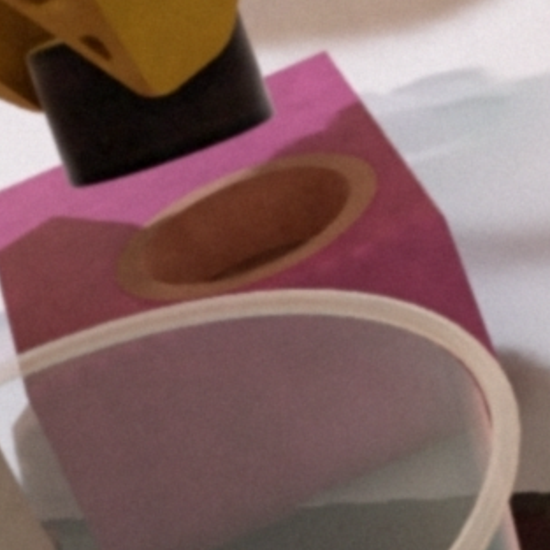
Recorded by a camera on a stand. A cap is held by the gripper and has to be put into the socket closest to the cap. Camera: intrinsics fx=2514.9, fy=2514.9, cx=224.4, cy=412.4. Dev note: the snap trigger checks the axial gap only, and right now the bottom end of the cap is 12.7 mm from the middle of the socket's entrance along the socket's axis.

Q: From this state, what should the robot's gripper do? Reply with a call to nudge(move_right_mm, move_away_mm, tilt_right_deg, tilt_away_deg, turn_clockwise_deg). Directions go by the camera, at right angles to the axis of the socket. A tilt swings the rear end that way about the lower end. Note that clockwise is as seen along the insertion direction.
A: nudge(5.3, -4.5, -3, -16, 0)
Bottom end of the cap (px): [172, 150]
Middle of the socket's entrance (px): [244, 224]
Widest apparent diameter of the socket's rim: 224 px
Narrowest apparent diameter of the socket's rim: 87 px
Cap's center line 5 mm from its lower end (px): [161, 116]
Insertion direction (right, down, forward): [0.36, 0.82, 0.45]
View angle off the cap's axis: 85°
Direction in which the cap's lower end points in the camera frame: [0.33, 0.92, 0.19]
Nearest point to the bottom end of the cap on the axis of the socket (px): [212, 146]
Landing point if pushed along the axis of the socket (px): [205, 227]
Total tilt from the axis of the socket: 16°
